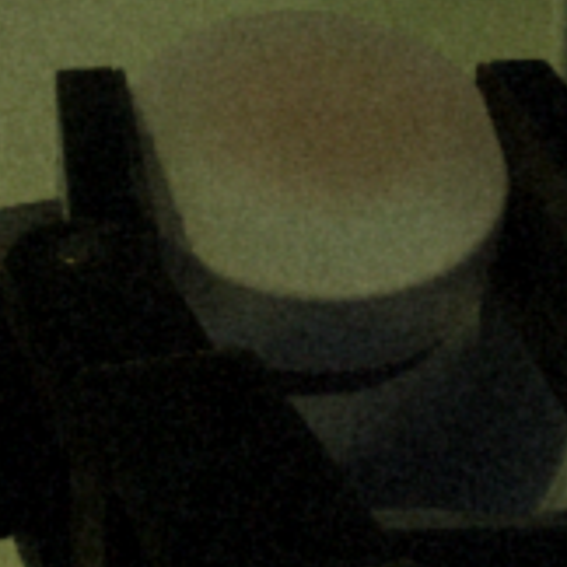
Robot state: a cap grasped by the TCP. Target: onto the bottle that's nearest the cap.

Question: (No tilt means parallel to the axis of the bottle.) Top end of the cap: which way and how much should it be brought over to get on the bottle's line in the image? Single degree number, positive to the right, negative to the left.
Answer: -11°
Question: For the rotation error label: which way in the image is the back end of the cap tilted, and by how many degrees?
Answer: Right, 11°
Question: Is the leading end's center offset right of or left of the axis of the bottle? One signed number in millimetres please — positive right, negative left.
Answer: -0.4
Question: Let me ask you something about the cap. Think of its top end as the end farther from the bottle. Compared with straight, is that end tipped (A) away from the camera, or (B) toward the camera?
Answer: A
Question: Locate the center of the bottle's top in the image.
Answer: (311, 251)
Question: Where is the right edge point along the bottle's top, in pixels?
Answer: (474, 228)
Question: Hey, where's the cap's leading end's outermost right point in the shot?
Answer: (490, 212)
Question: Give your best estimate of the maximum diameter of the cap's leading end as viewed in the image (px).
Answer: 384 px
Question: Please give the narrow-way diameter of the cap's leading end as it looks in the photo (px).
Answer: 288 px
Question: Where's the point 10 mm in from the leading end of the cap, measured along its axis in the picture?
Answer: (309, 153)
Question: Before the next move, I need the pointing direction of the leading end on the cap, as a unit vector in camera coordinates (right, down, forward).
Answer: [0.04, 0.74, 0.68]
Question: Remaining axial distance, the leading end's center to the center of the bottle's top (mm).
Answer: 6.8 mm
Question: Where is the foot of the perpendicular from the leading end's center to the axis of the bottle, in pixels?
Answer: (305, 216)
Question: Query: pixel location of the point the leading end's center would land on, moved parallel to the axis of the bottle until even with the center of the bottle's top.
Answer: (307, 250)
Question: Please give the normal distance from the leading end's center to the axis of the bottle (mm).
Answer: 0.4 mm
